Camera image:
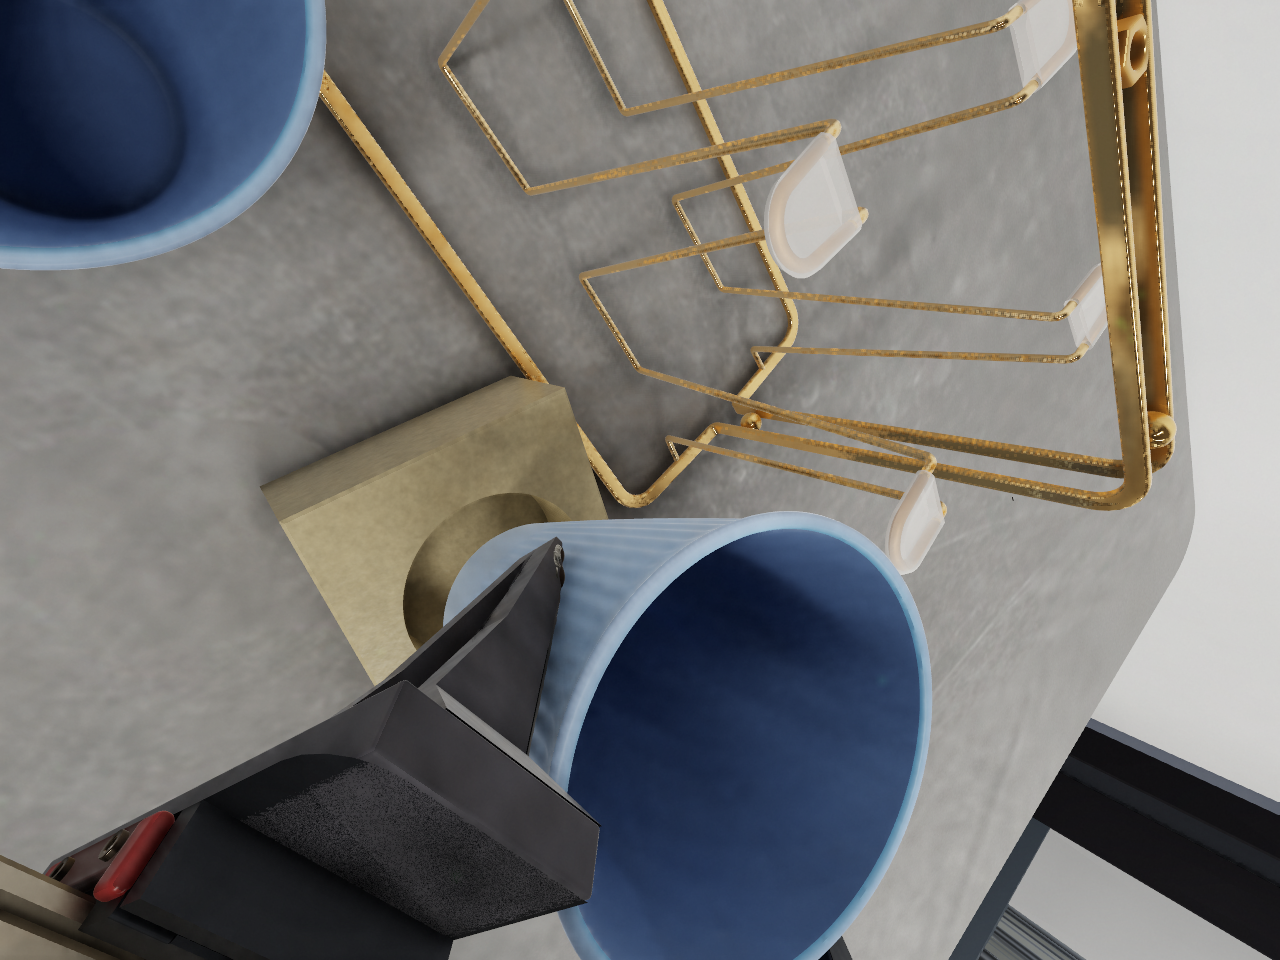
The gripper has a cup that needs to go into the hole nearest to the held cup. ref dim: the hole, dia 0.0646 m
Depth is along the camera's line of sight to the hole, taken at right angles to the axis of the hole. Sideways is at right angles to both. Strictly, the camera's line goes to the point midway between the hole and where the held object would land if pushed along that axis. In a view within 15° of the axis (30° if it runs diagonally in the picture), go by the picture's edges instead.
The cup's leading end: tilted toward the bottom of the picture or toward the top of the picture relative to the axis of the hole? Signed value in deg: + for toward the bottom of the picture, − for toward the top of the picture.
4
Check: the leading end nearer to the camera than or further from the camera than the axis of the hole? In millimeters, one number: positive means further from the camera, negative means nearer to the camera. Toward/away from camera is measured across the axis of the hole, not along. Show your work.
Leading end at (534, 614), hole at (502, 588)
Gap along the axis ≈ 21.2 mm
Pushed straight in, it lands at (506, 590)
Its miss has a component of 3.9 px further from the camera
Scale that way ≈ 2.56 px/mm
Offset = 3.9 / 2.56 = 1.5 mm
Final answer: 1.5
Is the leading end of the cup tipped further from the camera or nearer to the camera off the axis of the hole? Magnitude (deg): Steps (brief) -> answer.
Leading end at (534, 614)
50 mm back along its center line: (614, 662)
If it were straight, that would be at (625, 690)
The difference has a component of 23.8 px nearer to the camera
At about 2.97 px/mm, that's 23.8 / 2.97 = 8.0 mm
Its tail end leans asin(8.0 / 50) = 9° that way, so its leading end points further from the camera
Final answer: further, 9°
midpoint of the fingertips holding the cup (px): (647, 659)
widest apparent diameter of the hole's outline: 203 px
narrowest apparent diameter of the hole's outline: 166 px
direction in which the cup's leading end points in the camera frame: [-0.52, -0.06, 0.85]
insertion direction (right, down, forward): [-0.57, -0.21, 0.79]
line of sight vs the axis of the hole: 32°
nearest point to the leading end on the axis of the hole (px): (531, 612)
